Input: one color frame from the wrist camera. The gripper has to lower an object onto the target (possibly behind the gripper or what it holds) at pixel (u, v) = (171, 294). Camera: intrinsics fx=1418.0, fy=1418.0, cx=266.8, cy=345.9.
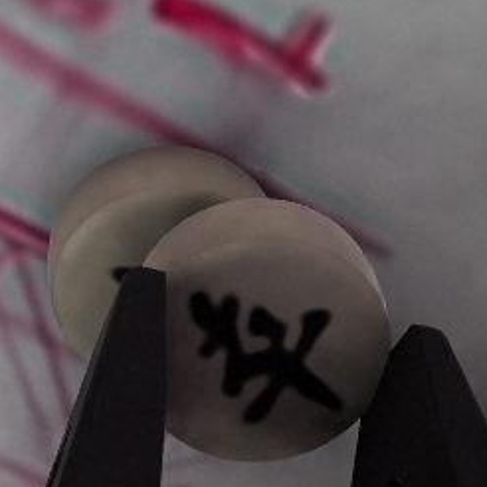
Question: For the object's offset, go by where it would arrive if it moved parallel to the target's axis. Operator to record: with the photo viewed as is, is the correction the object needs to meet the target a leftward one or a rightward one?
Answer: Leftward
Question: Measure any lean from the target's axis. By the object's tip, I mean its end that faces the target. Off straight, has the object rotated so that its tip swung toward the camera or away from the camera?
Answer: Away from the camera
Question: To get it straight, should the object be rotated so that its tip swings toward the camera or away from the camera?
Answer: Toward the camera
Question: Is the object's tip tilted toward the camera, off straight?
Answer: No.
